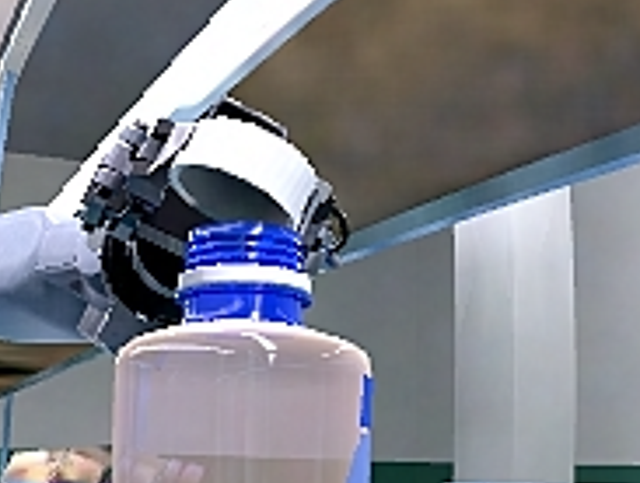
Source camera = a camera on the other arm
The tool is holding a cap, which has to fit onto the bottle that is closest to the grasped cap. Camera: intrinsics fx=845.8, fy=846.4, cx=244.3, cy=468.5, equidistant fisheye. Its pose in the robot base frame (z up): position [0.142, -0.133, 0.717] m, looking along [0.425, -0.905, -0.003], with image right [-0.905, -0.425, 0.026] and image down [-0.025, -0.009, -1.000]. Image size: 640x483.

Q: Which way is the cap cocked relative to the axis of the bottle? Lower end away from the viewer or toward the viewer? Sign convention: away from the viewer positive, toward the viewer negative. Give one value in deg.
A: -6
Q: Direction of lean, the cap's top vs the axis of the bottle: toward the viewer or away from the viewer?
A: Away
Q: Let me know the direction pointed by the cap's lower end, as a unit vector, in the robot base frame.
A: [0.31, 0.25, -0.91]
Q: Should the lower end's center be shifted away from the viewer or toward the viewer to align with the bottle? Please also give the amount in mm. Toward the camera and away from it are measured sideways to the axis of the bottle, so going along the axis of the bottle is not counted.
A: Can't tell exactly from this view: somewhere between 6.0 mm toward and 9.0 mm away. A closer look or another angle would help.
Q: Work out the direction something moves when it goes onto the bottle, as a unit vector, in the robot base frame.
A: [0.00, 0.00, -1.00]
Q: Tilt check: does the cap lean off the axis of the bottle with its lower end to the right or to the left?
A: Left
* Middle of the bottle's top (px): (245, 236)
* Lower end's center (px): (231, 202)
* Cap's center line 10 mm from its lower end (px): (247, 172)
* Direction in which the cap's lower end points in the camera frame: [-0.42, 0.90, -0.09]
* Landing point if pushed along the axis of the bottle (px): (230, 232)
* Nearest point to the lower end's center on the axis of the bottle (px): (245, 208)
